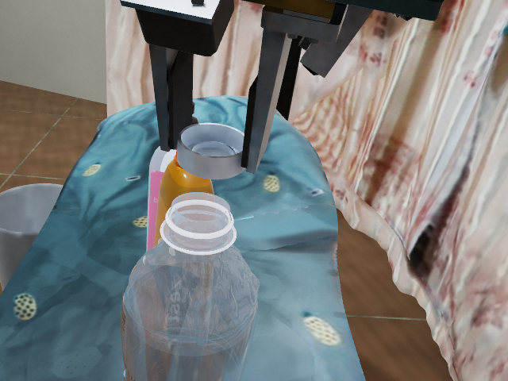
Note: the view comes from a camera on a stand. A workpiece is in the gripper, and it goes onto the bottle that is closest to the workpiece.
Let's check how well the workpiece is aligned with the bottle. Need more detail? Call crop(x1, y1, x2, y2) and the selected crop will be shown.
crop(160, 100, 320, 260)
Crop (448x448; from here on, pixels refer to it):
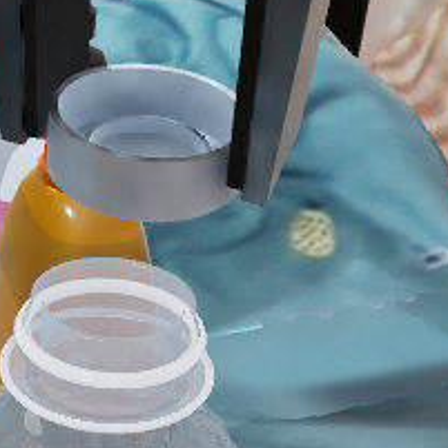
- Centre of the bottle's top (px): (114, 298)
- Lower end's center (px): (145, 170)
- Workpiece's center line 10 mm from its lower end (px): (150, 120)
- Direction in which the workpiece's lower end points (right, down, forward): [-0.13, 0.82, 0.56]
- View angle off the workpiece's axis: 59 degrees
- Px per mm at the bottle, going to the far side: 2.8
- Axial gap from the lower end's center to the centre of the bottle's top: 25 mm
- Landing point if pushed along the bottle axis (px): (132, 294)
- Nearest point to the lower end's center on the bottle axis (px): (126, 173)
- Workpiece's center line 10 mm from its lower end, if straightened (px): (151, 118)
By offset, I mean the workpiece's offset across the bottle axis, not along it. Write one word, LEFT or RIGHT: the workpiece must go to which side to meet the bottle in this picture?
LEFT
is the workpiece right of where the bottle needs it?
yes
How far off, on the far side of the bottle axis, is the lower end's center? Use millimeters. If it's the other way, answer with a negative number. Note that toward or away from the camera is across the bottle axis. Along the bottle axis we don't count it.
2
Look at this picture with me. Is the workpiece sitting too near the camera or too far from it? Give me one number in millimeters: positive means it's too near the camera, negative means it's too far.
-2 mm
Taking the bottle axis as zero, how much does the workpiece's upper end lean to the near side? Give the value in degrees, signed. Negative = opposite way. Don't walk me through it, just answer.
6
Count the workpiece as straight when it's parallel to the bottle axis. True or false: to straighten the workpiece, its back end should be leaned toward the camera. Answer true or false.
false
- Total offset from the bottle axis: 4 mm
